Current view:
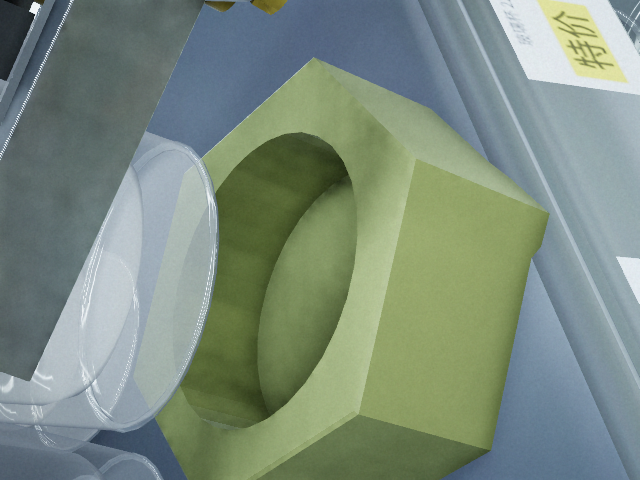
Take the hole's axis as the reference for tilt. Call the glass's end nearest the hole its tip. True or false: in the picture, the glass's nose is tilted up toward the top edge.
True
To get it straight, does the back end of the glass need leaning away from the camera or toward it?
Toward the camera
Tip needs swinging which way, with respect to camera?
Away from the camera.
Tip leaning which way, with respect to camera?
Toward the camera.
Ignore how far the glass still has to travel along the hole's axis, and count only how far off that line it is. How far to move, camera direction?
6.8 mm toward the camera.
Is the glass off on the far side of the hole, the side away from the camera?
Yes
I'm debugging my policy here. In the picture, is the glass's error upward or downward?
Downward
